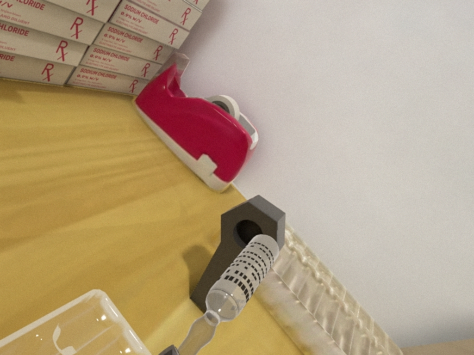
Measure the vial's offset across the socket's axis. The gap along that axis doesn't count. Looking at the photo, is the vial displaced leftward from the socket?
No
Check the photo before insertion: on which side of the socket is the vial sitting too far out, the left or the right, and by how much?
The right, 14.0 mm
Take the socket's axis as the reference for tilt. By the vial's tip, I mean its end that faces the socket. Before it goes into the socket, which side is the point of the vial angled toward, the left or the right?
It's angled toward the right.
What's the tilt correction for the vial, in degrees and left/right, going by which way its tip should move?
6.8° left
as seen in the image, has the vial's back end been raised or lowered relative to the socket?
it's been lowered.
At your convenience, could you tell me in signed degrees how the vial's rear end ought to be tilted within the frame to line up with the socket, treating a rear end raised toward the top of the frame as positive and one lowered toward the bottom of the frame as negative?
+12.6°
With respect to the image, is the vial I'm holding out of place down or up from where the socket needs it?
down
